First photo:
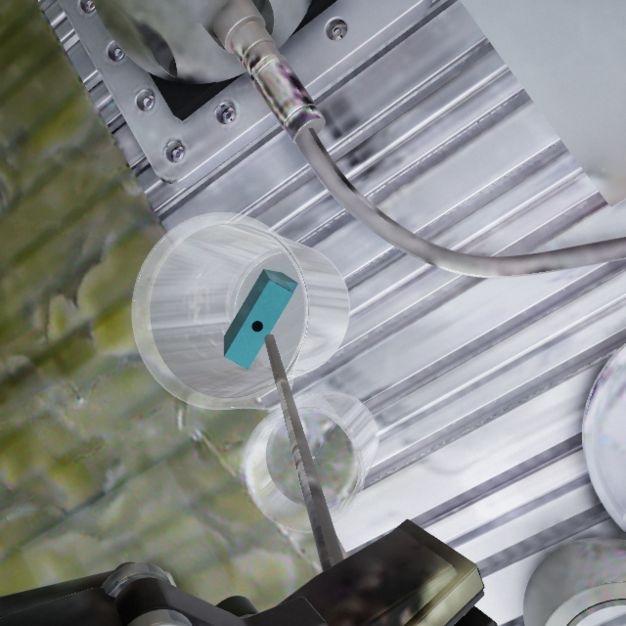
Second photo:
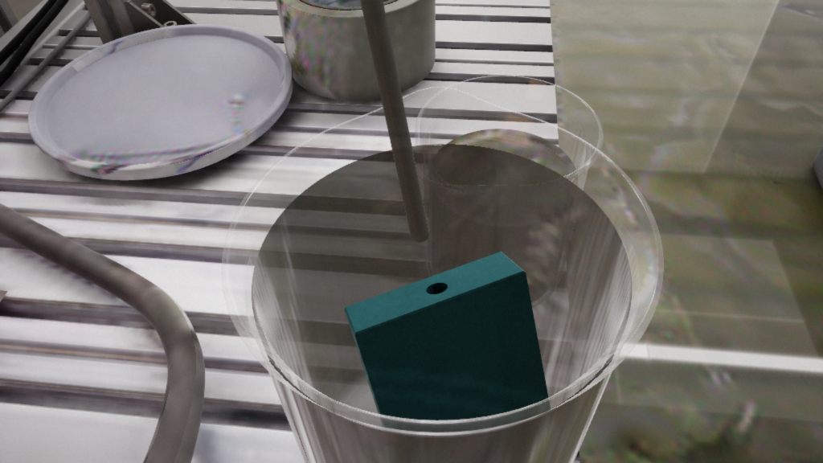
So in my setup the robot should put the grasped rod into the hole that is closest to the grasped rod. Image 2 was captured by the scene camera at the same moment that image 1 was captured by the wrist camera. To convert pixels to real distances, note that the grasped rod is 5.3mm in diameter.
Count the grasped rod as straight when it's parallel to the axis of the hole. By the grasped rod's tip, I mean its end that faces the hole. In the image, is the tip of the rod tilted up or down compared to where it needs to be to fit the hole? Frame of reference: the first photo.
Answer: up
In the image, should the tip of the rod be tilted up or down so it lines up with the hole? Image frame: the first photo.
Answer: down
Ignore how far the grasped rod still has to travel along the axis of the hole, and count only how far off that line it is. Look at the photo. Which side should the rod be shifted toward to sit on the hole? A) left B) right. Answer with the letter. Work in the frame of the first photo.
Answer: A
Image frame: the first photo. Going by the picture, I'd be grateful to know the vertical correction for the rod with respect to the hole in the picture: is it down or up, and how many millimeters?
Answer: Up, 4 mm
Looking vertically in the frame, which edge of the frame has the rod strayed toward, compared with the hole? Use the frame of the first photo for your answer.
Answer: The bottom edge
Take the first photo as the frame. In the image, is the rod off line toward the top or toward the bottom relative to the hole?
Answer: Toward the bottom
